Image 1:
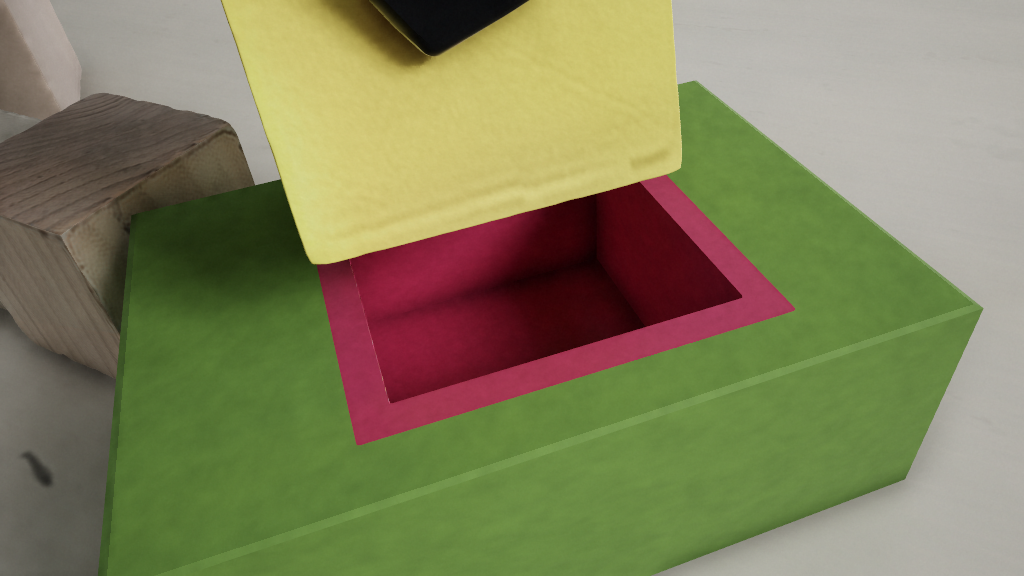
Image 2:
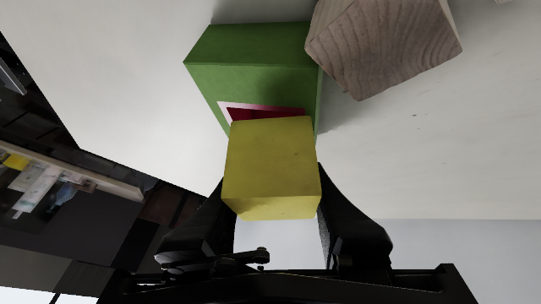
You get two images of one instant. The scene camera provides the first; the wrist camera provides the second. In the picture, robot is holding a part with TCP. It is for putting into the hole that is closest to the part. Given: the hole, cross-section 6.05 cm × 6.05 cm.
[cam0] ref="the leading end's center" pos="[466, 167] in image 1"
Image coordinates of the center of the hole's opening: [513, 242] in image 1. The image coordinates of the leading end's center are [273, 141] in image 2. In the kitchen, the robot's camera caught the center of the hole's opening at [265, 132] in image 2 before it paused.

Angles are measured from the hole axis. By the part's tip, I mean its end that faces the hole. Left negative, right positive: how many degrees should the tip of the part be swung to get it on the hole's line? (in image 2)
13°
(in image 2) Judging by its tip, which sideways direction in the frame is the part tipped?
Left
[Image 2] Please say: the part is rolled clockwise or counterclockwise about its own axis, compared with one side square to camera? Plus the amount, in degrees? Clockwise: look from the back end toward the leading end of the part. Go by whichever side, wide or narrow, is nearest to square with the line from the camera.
counterclockwise, 5°
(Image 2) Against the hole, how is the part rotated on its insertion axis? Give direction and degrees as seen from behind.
Clockwise 2°
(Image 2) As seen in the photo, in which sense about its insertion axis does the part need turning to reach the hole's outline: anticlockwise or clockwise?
anticlockwise
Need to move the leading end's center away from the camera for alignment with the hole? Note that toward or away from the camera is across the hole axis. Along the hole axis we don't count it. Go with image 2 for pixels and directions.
yes
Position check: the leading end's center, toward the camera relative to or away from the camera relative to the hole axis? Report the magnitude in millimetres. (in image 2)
toward, 8.0 mm
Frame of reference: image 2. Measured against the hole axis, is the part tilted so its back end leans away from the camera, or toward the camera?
toward
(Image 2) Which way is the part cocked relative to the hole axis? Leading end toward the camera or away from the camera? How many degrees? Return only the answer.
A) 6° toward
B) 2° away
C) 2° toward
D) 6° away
D
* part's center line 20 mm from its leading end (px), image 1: [442, 59]
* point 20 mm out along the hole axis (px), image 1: [504, 149]
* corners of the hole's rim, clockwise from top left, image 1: [331, 198], [596, 133], [743, 297], [389, 405]
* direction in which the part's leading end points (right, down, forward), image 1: [0.18, 0.87, 0.45]
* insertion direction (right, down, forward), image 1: [0.08, 0.75, 0.66]
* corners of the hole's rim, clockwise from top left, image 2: [225, 106], [296, 112], [299, 152], [244, 145]
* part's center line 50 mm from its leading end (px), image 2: [274, 196]
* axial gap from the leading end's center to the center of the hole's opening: 11.6 mm
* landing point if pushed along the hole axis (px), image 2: [276, 130]
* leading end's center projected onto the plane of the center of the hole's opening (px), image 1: [473, 217]
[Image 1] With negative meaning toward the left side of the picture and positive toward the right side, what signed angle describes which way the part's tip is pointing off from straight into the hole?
+5°
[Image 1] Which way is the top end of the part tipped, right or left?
It's tipped left.
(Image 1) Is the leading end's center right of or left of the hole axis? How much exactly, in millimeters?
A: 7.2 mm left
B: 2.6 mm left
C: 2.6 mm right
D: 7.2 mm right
A
